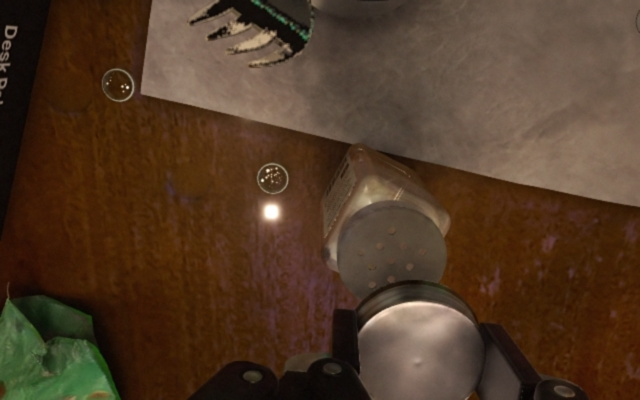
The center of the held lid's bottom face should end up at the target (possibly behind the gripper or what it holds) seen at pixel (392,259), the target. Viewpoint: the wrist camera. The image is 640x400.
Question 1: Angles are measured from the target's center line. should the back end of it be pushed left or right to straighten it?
right
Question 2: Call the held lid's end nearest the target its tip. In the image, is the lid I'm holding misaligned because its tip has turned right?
Yes
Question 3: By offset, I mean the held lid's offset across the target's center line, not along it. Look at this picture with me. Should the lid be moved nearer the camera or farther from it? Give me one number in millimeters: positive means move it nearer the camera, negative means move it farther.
+18.0 mm
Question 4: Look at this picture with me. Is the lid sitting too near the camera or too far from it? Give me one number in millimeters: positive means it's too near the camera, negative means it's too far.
-18.0 mm
